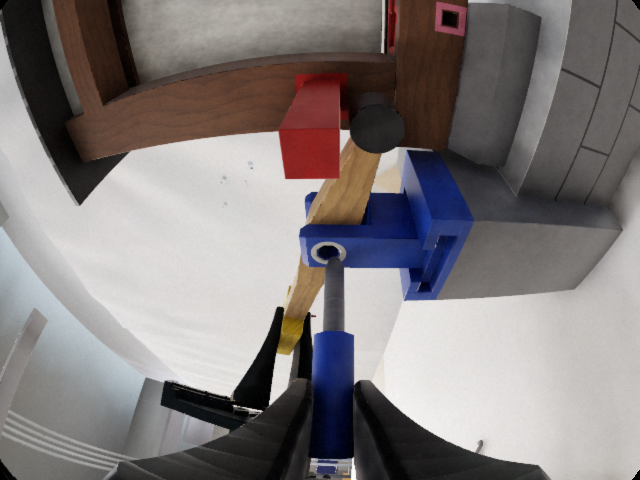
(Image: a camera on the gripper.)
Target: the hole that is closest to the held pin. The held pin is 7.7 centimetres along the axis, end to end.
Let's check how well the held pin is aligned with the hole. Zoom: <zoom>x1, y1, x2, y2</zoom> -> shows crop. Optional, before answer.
<zoom>270, 220, 370, 320</zoom>
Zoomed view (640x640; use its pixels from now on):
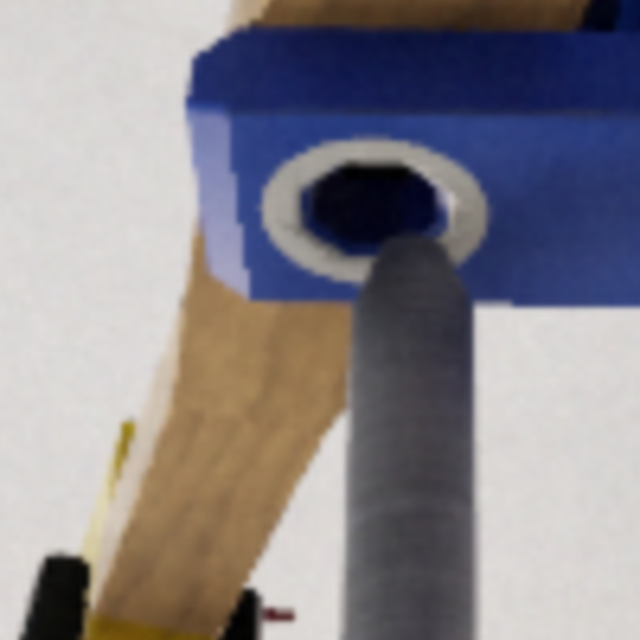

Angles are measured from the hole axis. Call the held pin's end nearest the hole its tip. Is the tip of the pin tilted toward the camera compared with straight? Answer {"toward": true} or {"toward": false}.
{"toward": true}

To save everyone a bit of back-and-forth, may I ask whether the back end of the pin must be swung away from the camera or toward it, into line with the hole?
Toward

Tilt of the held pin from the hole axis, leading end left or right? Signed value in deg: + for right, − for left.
-1

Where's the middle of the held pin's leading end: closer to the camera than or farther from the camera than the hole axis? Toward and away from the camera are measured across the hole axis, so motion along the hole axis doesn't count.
Farther

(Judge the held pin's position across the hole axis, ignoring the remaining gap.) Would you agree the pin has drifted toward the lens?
No
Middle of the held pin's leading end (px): (413, 250)
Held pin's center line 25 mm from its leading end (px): (409, 600)
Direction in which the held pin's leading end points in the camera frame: [0.04, -0.78, 0.63]
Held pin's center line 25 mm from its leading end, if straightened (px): (405, 588)
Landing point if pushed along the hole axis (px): (413, 230)
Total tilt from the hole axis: 4°
